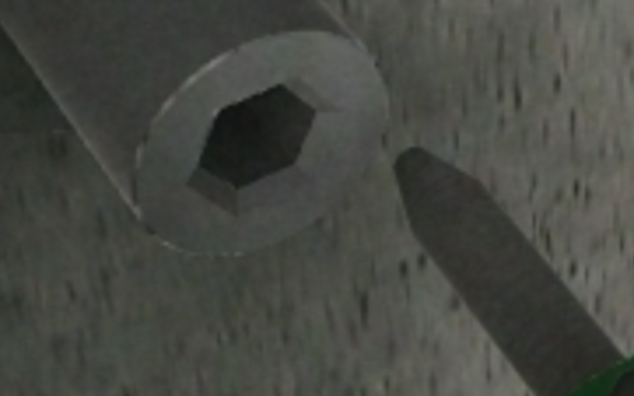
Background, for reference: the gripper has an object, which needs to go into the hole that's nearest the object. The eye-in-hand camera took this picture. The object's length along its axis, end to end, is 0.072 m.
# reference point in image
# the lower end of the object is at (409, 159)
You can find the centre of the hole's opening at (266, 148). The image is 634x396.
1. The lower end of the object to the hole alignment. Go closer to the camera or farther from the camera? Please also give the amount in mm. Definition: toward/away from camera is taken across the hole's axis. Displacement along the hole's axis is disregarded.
closer, 7 mm
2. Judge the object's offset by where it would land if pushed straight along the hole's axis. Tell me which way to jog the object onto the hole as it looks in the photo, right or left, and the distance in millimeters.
Left, 8 millimeters
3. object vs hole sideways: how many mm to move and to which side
8 mm, left
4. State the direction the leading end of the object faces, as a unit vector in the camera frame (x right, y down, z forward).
[-0.59, -0.59, 0.55]
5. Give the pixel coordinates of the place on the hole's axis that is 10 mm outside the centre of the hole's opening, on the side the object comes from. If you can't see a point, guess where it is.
(327, 225)
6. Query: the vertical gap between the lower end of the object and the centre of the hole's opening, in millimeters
4 mm
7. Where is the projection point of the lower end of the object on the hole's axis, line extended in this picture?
(291, 179)
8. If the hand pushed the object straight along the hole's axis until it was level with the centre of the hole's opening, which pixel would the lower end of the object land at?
(383, 130)
